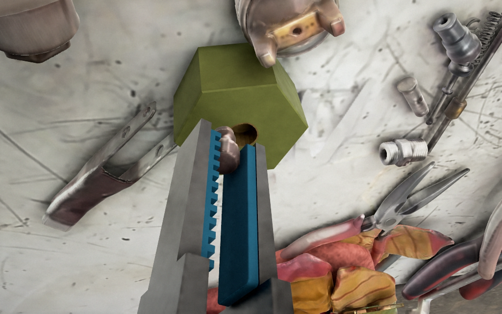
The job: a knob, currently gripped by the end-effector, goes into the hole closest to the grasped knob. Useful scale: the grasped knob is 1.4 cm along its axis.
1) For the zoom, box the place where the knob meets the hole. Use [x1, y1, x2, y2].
[130, 0, 320, 190]
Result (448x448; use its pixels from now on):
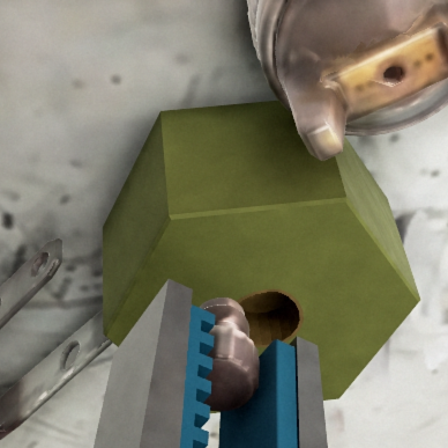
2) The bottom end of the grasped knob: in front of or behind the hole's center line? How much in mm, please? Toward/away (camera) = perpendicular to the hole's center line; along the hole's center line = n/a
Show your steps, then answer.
Leading end at (221,314), hole at (264,319)
Gap along the axis ≈ 18.6 mm
Pushed straight in, it lands at (210,232)
Its miss has a component of 93.1 px toward the viewer
Scale that way ≈ 4.48 px/mm
Offset = 93.1 / 4.48 = 20.8 mm
So: In front, 20.8 mm
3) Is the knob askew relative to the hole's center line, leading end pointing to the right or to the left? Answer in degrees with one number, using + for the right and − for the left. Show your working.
Leading end at (221,314)
10 mm back along its center line: (218,365)
If it were straight, that would be at (227,364)
The difference has a component of 8.7 px to the left
At about 7.24 px/mm, that's 8.7 / 7.24 = 1.2 mm
Its tail end leans asin(1.2 / 10) = 7° that way, so its leading end points to the right
So: +7
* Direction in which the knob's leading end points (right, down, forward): [-0.01, -0.74, 0.67]
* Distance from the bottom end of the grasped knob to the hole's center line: 21.9 mm
